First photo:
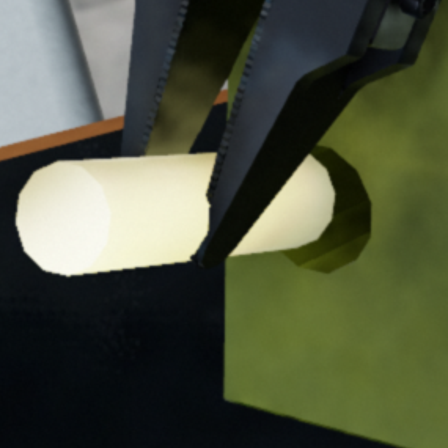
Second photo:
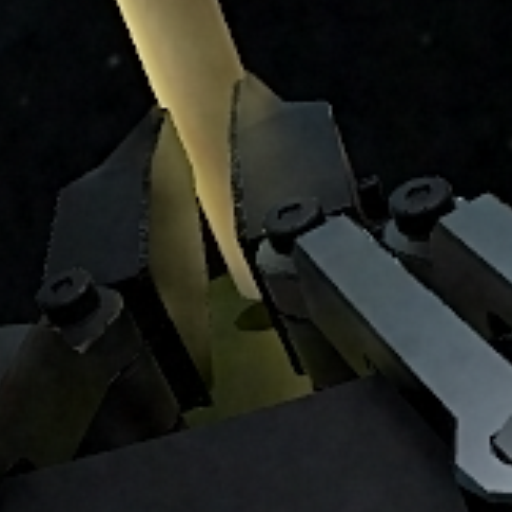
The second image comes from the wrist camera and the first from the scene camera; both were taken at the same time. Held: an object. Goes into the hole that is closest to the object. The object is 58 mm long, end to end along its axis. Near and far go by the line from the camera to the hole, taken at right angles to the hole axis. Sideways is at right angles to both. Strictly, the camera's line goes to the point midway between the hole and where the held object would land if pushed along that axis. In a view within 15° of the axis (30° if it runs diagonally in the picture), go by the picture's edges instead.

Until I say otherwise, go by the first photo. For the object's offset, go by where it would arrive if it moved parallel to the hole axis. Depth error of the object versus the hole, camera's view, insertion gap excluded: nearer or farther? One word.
nearer
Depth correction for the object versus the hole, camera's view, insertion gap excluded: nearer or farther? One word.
farther
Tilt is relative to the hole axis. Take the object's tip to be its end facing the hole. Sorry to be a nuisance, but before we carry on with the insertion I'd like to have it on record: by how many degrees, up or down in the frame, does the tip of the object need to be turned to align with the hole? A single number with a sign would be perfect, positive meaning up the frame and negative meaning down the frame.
+9°
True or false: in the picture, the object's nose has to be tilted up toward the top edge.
True
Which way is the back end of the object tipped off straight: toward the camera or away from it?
The back end is tipped toward the camera.
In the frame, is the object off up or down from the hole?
up
